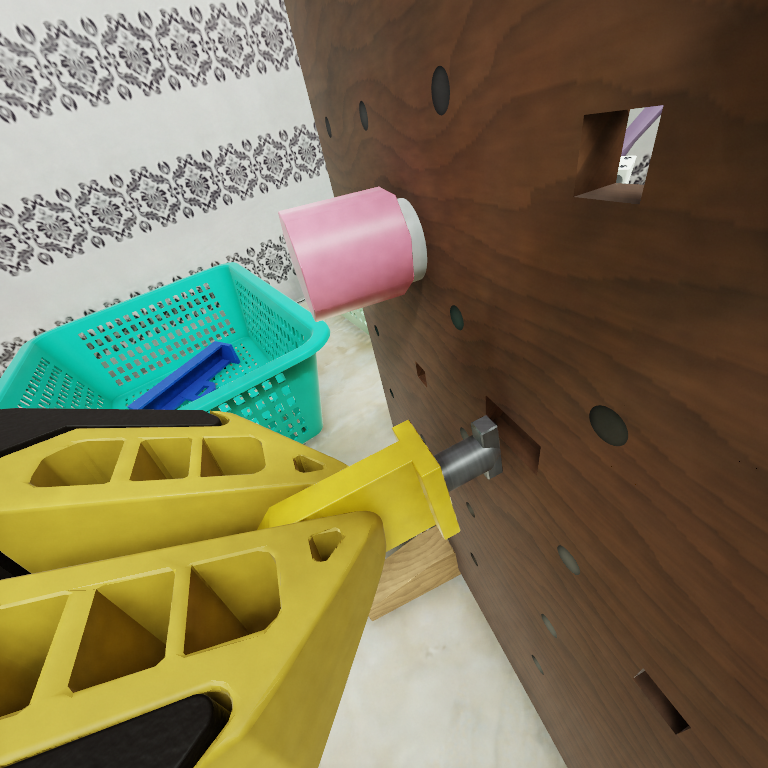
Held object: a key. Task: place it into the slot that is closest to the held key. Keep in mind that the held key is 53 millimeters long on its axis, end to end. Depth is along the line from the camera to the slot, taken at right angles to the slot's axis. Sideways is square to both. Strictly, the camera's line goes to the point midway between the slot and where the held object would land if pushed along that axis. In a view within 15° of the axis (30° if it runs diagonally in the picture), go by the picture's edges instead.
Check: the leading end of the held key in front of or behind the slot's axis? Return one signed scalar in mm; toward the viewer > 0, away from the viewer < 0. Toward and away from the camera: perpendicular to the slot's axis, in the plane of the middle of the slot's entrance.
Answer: 0.1
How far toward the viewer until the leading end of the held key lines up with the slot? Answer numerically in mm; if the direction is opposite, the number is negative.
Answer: -0.1
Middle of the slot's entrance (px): (510, 433)
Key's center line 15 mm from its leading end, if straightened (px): (433, 472)
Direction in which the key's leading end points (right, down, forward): [0.89, -0.44, 0.11]
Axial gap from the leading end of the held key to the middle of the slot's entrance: 4.3 mm
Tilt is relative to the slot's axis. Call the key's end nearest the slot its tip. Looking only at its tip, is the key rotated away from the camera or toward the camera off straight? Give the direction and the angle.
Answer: Toward the camera, 4°
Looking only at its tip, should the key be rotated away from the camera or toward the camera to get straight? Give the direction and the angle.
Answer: Away from the camera, 4°
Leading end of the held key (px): (495, 444)
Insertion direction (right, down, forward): [0.92, -0.36, 0.17]
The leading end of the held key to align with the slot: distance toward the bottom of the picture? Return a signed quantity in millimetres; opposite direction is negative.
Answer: -0.9
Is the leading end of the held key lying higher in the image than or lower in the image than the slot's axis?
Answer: Lower
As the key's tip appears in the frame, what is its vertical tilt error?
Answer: Tip tilted up
